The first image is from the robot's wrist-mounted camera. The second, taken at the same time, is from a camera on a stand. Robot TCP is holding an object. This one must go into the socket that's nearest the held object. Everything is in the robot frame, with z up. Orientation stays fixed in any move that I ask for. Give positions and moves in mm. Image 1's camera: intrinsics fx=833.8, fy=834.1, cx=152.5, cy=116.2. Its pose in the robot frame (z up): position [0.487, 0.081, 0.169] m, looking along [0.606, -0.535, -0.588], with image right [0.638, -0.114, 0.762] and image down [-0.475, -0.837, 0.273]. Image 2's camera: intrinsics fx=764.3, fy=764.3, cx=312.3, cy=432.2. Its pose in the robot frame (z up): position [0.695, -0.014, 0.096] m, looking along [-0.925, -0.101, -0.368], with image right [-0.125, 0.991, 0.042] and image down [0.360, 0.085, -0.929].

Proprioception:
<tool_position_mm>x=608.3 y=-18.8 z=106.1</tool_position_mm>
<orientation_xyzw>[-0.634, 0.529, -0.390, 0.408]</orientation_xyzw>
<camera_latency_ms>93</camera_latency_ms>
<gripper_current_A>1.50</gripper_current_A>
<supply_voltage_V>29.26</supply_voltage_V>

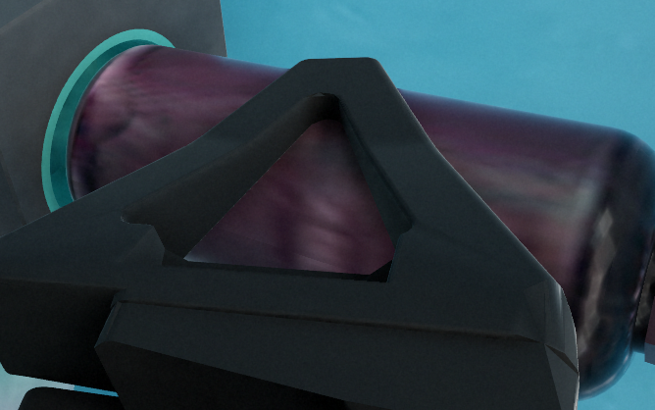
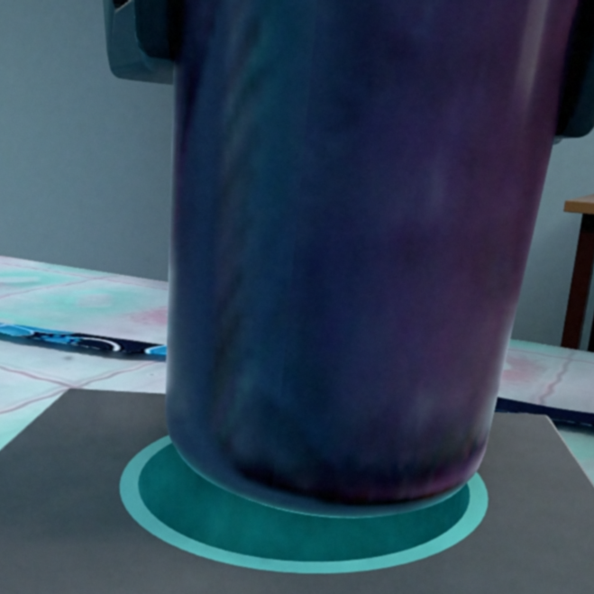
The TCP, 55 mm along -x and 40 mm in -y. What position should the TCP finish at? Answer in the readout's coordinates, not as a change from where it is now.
x=553.3 y=-58.8 z=106.1
